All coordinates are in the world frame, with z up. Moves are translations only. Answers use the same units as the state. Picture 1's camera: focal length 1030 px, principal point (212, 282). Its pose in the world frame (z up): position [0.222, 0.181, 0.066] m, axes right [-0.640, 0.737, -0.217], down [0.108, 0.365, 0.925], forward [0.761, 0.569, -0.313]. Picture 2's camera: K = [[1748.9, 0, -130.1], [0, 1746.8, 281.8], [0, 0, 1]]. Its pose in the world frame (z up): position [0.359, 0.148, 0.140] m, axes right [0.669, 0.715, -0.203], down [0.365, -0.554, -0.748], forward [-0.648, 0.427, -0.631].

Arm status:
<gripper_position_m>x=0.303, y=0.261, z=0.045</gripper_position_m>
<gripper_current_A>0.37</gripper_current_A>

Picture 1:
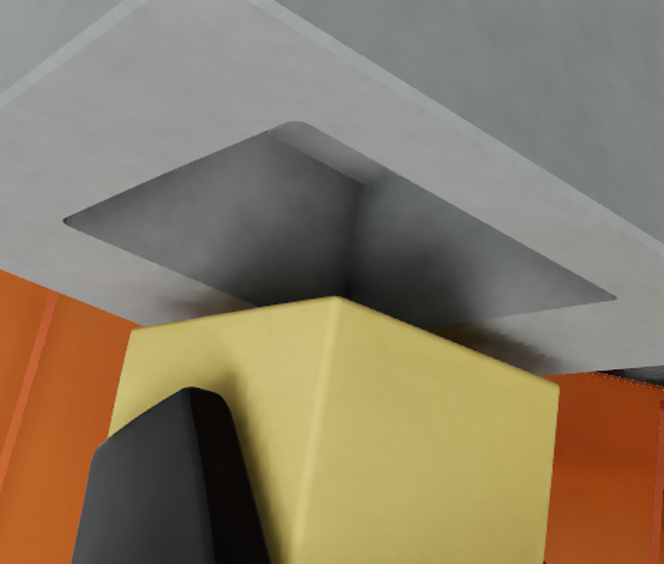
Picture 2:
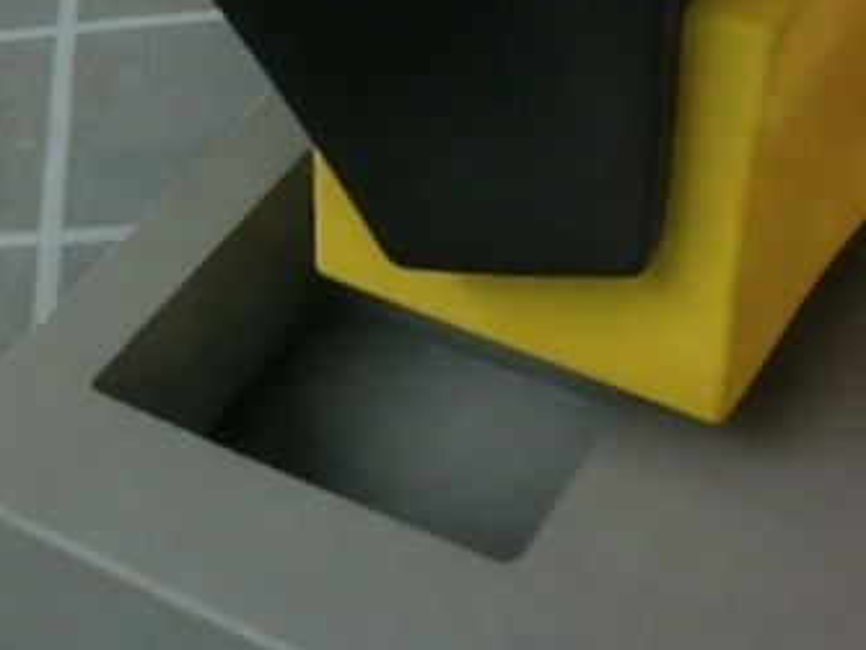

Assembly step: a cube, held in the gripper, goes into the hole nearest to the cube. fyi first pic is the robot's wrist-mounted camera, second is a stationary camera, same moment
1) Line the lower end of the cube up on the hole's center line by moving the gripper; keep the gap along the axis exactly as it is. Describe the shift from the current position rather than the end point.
x=-0.010, y=-0.015, z=0.000

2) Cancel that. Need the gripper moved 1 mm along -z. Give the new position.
x=0.303, y=0.261, z=0.044
